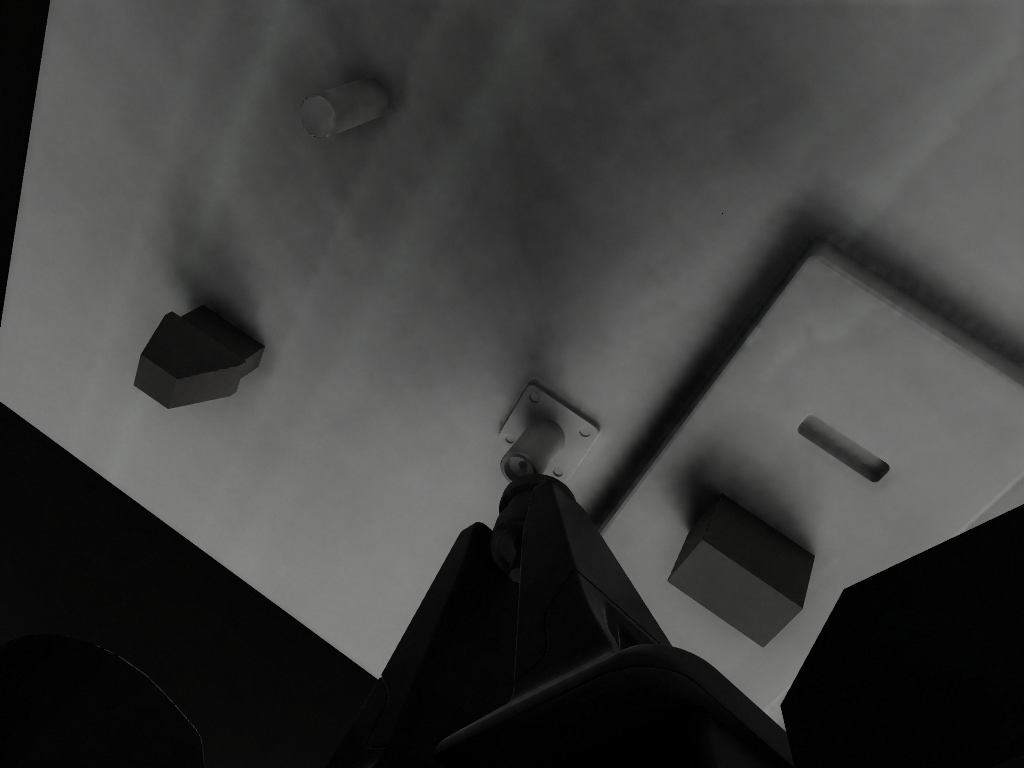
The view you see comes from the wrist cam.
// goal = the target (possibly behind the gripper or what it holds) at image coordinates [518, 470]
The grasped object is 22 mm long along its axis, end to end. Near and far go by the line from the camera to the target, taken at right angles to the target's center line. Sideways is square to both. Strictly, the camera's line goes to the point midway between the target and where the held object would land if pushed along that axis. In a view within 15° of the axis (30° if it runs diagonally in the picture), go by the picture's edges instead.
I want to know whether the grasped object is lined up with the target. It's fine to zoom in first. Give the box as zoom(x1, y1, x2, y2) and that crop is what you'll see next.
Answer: zoom(440, 390, 640, 590)
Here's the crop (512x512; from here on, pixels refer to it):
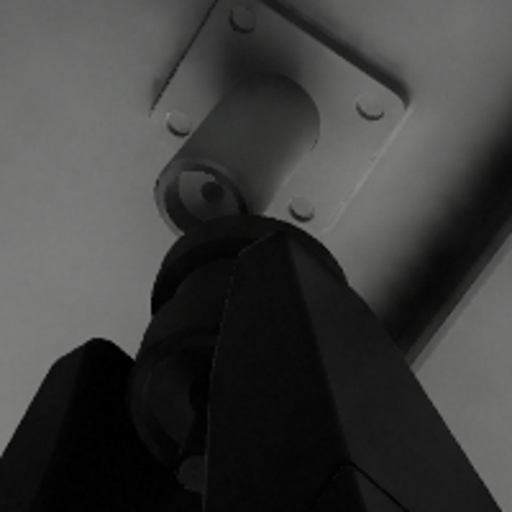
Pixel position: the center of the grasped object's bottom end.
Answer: [255, 295]
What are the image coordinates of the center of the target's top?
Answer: [201, 206]
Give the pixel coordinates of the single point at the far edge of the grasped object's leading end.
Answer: [207, 362]
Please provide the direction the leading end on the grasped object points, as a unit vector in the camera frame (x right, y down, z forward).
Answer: [0.19, -0.43, 0.88]
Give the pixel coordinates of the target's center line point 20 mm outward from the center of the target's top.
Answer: [91, 348]
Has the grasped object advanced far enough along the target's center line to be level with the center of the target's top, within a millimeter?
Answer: no
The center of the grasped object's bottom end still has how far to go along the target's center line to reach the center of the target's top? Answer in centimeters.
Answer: 0.54 cm
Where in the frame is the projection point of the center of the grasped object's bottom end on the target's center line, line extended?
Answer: [173, 242]
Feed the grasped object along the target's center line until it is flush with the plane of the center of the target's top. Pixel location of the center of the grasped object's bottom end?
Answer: [281, 258]
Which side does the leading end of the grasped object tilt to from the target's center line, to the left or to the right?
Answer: left
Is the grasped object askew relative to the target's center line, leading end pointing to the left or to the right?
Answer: left
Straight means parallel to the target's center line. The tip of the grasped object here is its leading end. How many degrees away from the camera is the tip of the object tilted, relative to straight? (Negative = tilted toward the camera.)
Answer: 8°
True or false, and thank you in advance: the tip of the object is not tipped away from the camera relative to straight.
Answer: False
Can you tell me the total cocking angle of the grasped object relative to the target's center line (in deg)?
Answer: 12 degrees
